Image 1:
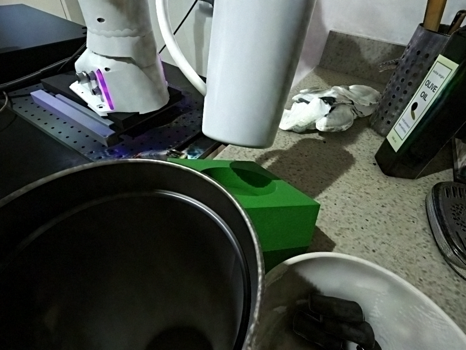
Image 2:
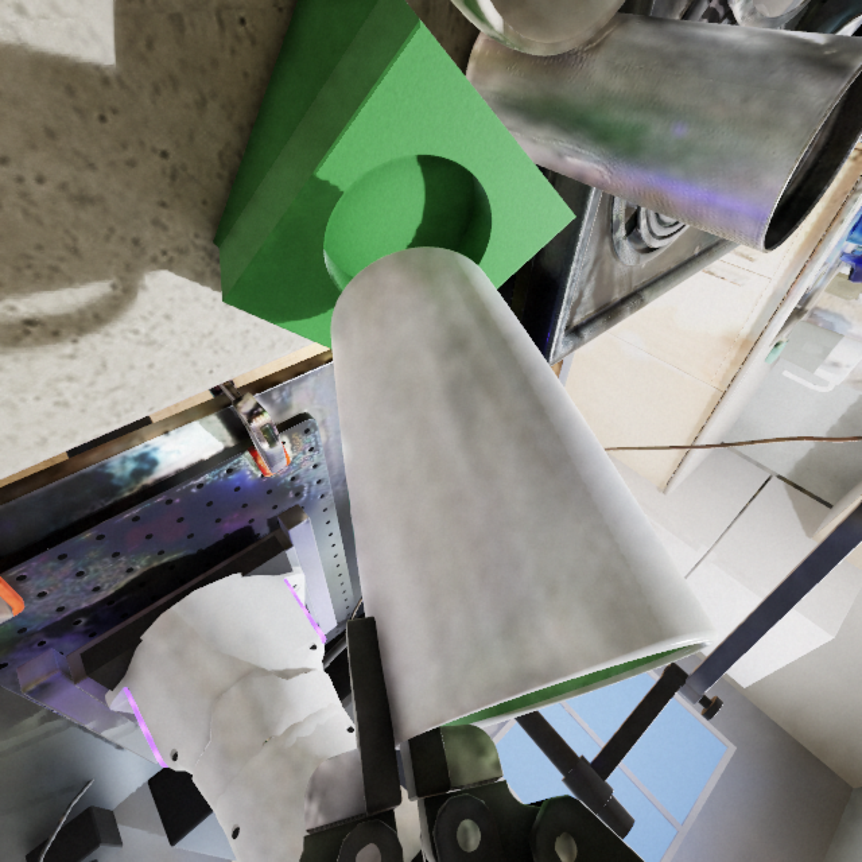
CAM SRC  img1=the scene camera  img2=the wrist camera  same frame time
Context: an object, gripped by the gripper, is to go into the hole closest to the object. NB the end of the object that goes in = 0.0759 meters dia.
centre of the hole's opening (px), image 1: [237, 179]
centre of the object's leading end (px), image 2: [412, 319]
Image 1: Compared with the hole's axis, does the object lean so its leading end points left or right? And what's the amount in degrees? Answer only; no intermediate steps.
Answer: 3° left
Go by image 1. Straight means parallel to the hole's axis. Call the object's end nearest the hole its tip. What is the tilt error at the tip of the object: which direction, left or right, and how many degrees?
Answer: Left, 3°
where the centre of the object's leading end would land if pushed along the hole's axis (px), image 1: [232, 175]
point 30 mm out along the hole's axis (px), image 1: [241, 150]
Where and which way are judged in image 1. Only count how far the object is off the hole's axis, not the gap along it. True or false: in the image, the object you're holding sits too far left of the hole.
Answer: True
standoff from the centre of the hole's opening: 37.2 mm
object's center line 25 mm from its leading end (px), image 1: [242, 114]
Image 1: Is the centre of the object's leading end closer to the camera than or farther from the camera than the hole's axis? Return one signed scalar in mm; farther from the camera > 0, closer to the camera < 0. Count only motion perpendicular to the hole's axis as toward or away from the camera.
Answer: +11.9
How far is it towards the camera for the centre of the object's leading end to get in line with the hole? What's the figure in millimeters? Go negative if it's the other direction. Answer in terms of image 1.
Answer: +11.9
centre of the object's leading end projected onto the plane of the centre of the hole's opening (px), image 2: [392, 266]
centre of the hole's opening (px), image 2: [410, 245]
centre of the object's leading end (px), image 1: [237, 139]
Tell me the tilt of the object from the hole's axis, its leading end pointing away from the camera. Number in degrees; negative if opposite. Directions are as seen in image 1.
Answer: 0
